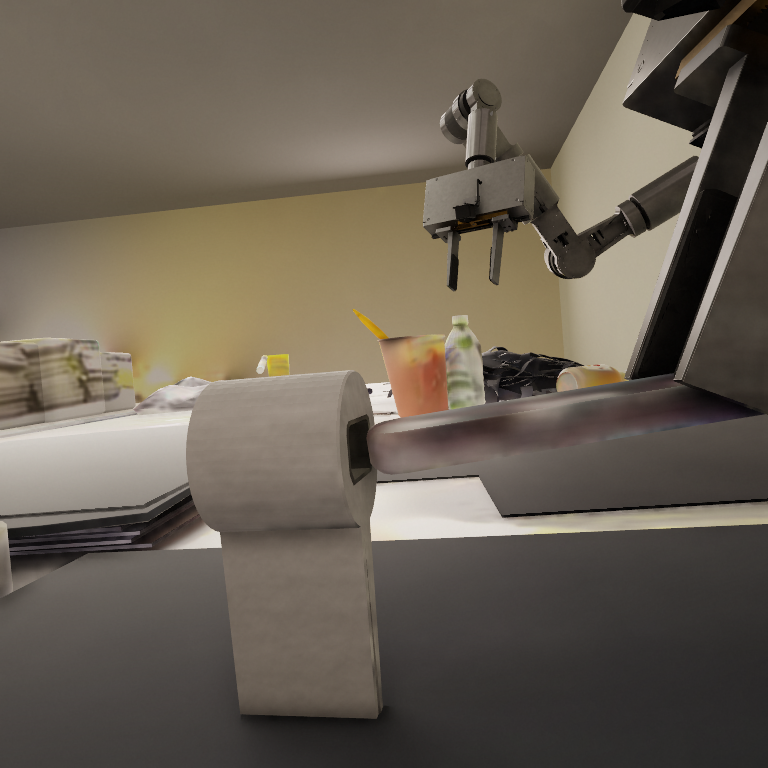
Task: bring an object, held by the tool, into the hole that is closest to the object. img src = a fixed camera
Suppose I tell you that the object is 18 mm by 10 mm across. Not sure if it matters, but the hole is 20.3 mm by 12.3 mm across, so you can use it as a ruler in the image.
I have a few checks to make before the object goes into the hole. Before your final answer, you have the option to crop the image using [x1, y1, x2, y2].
[260, 200, 620, 560]
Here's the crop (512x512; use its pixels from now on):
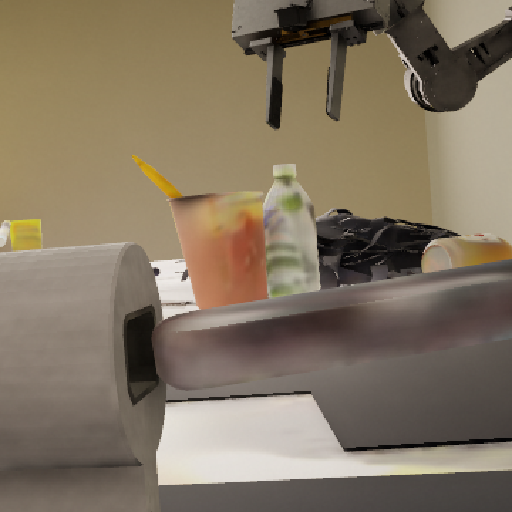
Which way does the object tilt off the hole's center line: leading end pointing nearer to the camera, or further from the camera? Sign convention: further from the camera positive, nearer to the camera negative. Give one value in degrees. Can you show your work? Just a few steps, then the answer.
If it were straight, the object would be seen about 77° from end-on
It's seen about 88° from end-on
Its rear end leans 88 - 77 = 11° further from the camera, so its leading end points nearer to the camera
So: -11
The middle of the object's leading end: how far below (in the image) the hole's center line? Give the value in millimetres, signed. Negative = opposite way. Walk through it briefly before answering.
Leading end at [154, 354], hole at [143, 352]
Gap along the axis ≈ 1.0 mm
Pushed straight in, it lands at [148, 355]
Its miss has a component of 3.1 px toward the bottom of the picture
Scale that way ≈ 5.97 px/mm
Offset = 3.1 / 5.97 = 0.5 mm
So: +0.5
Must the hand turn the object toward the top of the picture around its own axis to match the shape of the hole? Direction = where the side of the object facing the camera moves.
Yes
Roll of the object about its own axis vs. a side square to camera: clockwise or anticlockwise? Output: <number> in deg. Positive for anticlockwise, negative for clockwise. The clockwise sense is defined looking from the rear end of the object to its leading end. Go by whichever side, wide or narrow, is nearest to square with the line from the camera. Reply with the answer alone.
+15
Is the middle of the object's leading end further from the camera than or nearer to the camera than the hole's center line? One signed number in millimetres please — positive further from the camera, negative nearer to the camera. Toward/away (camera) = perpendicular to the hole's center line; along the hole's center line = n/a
+3.6
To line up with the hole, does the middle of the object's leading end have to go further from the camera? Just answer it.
No
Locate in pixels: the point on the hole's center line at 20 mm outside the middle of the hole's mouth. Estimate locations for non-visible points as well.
[263, 345]
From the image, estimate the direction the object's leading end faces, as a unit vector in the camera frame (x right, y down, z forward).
[-0.99, 0.16, -0.01]
